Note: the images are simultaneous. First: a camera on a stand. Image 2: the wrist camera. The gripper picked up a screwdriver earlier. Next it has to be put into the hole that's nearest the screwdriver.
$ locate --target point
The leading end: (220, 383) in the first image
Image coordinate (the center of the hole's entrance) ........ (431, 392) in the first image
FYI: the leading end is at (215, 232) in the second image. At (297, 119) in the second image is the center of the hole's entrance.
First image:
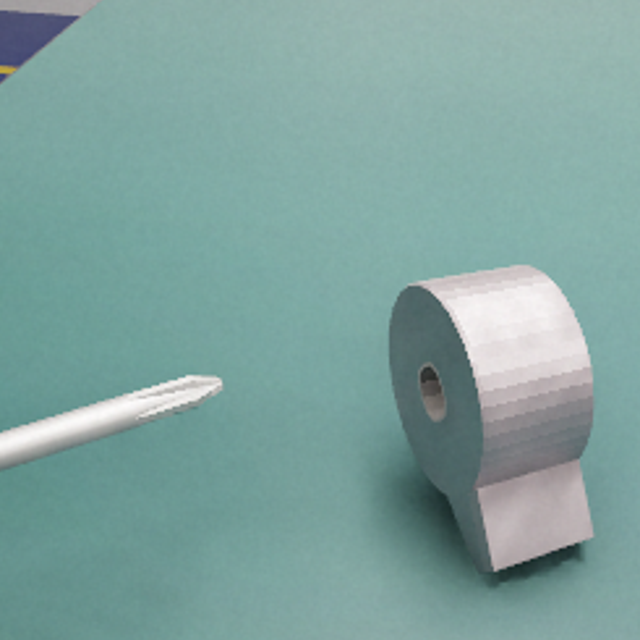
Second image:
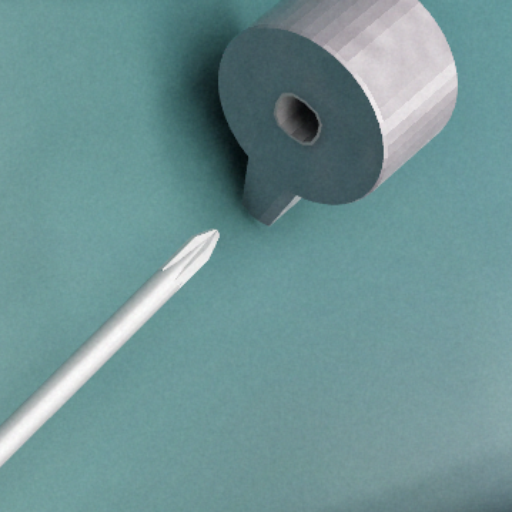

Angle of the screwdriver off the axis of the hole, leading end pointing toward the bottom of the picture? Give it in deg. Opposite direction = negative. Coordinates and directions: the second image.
-4
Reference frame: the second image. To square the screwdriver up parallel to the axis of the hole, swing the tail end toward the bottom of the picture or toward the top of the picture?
up
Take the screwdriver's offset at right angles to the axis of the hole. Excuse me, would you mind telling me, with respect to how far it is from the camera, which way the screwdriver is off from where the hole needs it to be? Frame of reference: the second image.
Too near the camera
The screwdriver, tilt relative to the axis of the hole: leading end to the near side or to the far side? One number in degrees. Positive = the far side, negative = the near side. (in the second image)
-6
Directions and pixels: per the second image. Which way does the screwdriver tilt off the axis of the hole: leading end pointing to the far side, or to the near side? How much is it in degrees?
6 degrees to the near side
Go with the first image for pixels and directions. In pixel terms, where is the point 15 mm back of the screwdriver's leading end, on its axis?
(96, 422)
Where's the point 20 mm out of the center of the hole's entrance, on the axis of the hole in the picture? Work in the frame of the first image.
(301, 422)
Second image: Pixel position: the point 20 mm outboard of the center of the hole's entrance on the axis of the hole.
(215, 187)
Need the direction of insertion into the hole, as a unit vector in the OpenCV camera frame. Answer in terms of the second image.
[0.73, -0.60, 0.33]
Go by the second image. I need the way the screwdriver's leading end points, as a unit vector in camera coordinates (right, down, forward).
[0.70, -0.68, 0.23]
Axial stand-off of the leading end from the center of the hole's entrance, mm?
30.4 mm
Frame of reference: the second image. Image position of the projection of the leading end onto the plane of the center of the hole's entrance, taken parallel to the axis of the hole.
(344, 121)
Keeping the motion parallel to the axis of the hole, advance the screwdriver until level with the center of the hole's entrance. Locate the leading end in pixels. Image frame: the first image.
(437, 340)
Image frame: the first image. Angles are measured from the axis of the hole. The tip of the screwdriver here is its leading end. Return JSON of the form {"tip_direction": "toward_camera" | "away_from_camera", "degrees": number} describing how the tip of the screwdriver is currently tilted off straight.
{"tip_direction": "away_from_camera", "degrees": 3}
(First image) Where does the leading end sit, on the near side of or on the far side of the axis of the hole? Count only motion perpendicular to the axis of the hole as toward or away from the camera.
near side
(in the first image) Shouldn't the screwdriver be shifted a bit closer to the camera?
No
